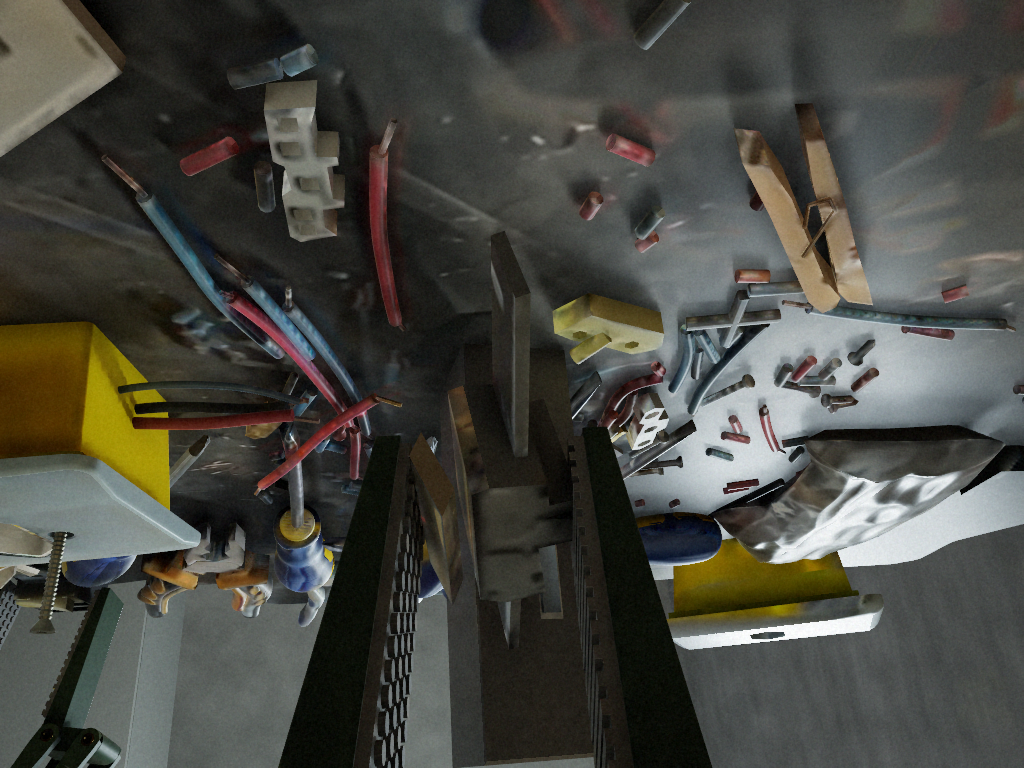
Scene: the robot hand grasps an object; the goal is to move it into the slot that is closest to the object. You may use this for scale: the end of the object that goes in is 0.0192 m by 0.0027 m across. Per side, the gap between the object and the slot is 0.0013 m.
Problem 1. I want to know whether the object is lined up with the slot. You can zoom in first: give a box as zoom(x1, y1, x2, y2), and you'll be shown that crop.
zoom(250, 278, 740, 768)
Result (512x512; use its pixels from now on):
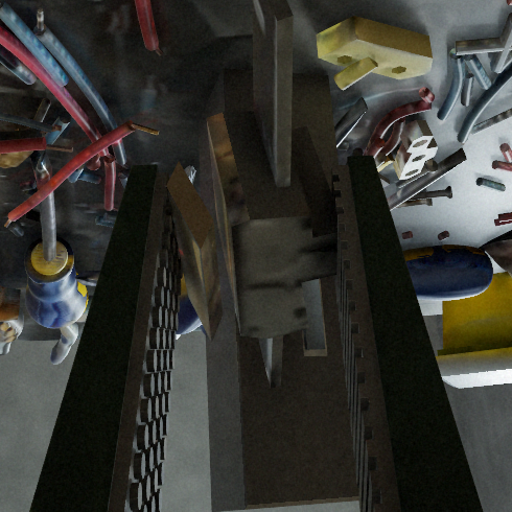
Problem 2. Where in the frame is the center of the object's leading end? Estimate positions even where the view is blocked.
(266, 351)
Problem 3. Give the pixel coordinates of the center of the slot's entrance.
(311, 305)
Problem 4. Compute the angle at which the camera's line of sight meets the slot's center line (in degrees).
22.3°
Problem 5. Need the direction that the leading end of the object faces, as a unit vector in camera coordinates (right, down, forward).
[0.01, 0.75, 0.66]
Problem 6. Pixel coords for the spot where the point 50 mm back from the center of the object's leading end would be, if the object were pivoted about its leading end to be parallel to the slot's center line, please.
(339, 300)
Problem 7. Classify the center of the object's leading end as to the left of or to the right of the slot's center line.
Left
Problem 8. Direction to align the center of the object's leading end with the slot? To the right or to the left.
Right
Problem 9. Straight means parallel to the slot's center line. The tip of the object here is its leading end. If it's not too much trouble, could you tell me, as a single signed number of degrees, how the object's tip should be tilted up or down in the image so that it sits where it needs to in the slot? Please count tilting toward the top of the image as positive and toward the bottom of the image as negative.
+22.2°
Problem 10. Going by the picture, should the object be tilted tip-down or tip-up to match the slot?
tip-up
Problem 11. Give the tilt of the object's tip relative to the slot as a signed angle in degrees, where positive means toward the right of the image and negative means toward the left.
+14.5°
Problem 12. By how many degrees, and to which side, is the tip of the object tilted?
14.5° to the right
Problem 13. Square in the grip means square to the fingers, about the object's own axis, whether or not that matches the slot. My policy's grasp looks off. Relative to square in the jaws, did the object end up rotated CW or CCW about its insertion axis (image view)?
CCW
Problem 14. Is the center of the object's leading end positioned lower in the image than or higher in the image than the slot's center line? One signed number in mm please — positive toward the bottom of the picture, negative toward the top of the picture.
14.4
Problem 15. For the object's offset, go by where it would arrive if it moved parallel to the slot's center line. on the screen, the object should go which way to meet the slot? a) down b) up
b
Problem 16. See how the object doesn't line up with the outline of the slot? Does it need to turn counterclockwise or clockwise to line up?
clockwise
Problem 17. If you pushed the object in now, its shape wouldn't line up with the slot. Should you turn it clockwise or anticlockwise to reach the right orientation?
Turn it clockwise.
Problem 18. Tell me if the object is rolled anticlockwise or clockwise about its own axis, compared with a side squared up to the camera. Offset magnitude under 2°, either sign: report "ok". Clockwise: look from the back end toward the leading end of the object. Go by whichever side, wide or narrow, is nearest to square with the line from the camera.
Anticlockwise
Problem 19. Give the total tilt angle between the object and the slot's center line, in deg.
26.9°
